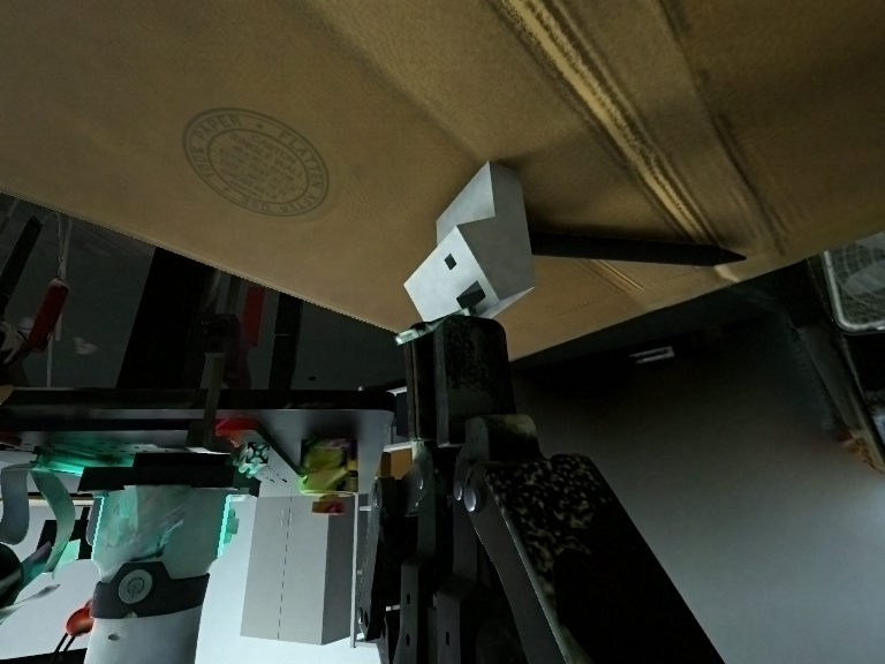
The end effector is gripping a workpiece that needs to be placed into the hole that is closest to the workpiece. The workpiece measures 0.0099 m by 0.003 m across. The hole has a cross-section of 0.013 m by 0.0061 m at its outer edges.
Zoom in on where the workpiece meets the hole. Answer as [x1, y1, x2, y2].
[380, 250, 510, 380]
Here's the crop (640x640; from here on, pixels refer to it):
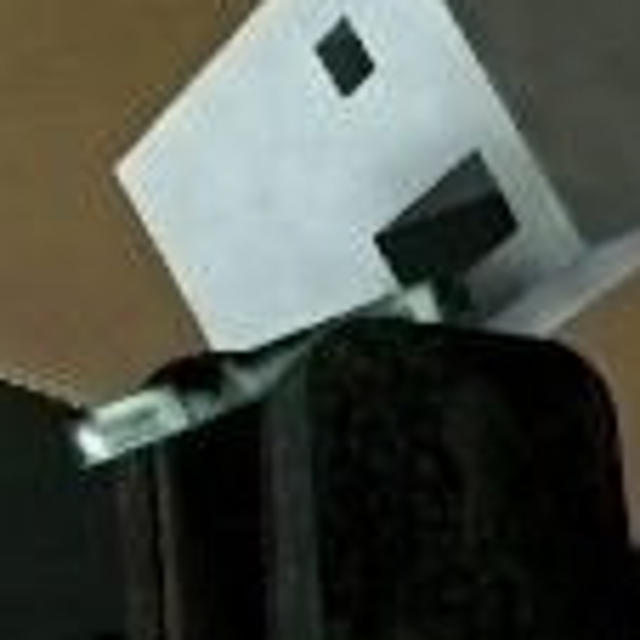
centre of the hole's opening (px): (444, 232)
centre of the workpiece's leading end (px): (426, 305)
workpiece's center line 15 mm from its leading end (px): (244, 378)
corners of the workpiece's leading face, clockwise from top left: (379, 300), (459, 266), (477, 310), (395, 341)
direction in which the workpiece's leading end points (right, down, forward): [0.78, -0.33, 0.53]
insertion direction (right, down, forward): [0.72, -0.31, 0.62]
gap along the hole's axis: 4 mm
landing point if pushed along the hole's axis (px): (468, 288)
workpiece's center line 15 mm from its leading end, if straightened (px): (258, 373)
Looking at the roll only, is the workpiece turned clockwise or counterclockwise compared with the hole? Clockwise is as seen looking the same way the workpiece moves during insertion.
clockwise
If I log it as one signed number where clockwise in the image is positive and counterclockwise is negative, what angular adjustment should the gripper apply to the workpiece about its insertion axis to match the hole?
-11.3°
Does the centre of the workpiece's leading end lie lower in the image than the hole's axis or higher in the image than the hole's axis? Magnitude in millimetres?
4 mm lower
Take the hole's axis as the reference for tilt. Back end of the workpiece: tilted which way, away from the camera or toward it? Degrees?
Away from the camera, 6.3°
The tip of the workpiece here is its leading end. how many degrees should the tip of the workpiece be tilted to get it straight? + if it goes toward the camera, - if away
-6.3°
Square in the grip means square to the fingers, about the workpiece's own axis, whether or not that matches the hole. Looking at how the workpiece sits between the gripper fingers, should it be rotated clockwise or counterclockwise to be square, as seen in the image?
Counterclockwise
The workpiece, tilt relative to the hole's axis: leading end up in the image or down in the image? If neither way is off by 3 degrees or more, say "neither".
neither
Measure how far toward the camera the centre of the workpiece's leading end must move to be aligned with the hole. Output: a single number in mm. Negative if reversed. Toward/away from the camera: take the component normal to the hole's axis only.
0
